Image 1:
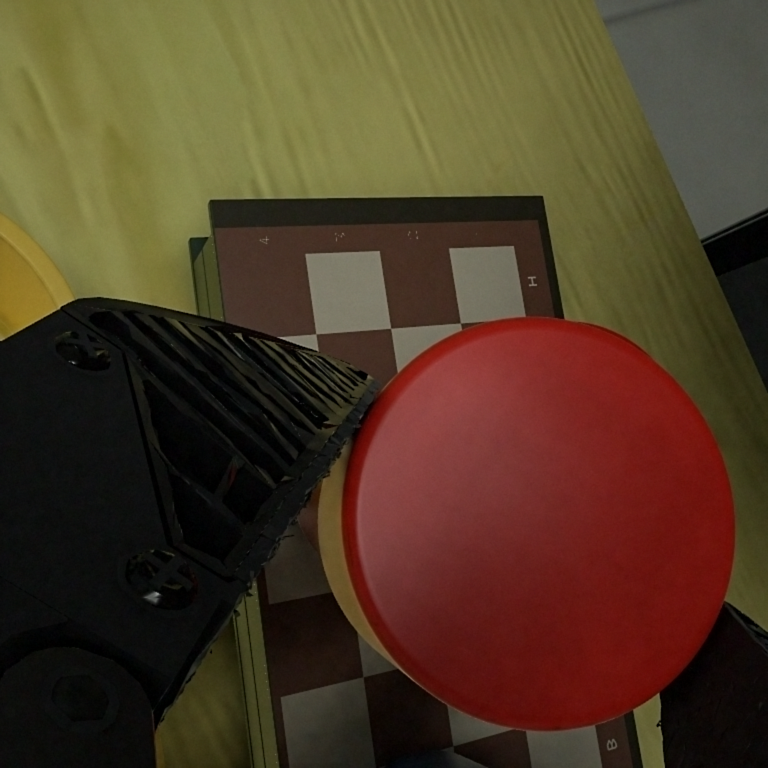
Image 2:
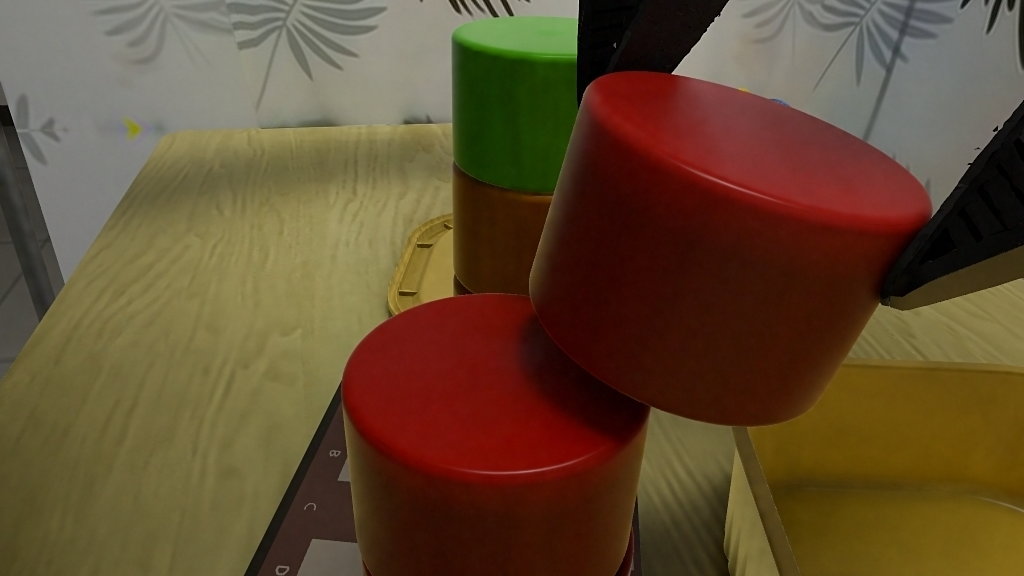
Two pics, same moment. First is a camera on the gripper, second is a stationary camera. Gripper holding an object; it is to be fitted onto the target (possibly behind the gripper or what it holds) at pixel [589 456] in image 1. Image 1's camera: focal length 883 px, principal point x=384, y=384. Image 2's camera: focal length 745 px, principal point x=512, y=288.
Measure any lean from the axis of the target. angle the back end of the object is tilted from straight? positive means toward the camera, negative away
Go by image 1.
+12°

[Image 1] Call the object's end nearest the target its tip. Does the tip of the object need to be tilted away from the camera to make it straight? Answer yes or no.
no

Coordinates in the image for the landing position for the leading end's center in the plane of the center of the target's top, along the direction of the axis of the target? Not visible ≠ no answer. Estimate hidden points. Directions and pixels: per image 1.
x=457, y=522

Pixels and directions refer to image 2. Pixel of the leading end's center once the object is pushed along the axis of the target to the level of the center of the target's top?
x=667, y=354

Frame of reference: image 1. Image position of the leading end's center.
x=474, y=521

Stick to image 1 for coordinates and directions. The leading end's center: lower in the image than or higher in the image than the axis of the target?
lower

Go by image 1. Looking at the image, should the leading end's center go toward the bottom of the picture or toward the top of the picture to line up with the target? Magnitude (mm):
up, 9 mm

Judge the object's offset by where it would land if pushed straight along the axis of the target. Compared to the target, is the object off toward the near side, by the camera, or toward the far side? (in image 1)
Toward the near side, 30 mm.

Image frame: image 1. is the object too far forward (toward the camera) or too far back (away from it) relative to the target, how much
too far forward, 30 mm

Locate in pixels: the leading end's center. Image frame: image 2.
x=672, y=324

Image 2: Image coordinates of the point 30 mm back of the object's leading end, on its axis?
x=739, y=172

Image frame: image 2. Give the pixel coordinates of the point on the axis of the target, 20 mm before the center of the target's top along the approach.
x=501, y=266

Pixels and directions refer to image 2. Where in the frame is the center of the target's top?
x=498, y=366

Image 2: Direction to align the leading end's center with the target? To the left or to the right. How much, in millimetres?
left, 30 mm

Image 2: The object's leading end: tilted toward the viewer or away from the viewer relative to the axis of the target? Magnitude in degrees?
away, 1°
